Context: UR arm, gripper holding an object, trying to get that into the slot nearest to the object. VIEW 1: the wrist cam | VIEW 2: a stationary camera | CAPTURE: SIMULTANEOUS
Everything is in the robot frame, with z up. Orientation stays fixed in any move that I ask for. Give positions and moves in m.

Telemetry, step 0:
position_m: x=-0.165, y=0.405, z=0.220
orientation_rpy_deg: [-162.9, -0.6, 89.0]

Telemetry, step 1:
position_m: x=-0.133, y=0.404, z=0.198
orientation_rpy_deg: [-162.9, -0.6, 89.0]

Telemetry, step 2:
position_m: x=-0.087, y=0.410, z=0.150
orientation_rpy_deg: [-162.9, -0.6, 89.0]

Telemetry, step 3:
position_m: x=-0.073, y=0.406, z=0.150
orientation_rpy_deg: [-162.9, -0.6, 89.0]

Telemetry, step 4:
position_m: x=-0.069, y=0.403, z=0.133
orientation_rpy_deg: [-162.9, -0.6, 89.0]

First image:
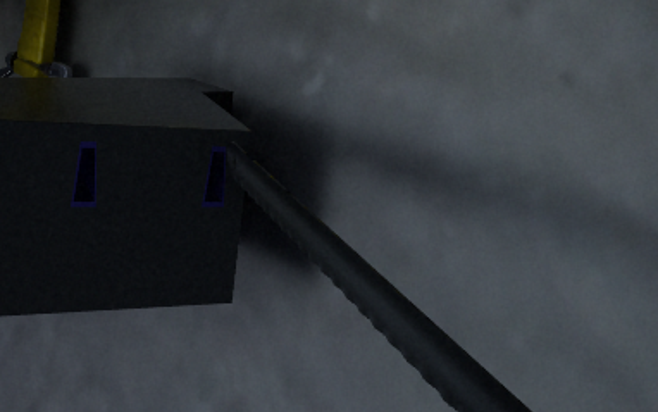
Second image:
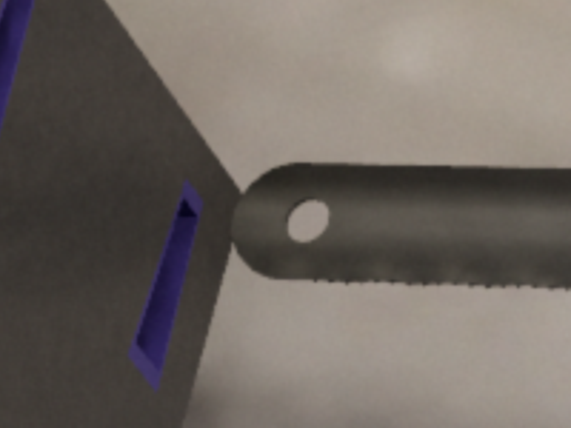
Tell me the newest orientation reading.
[-162.9, -0.6, 89.0]
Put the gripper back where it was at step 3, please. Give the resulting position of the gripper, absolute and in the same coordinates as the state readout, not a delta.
x=-0.073, y=0.406, z=0.150
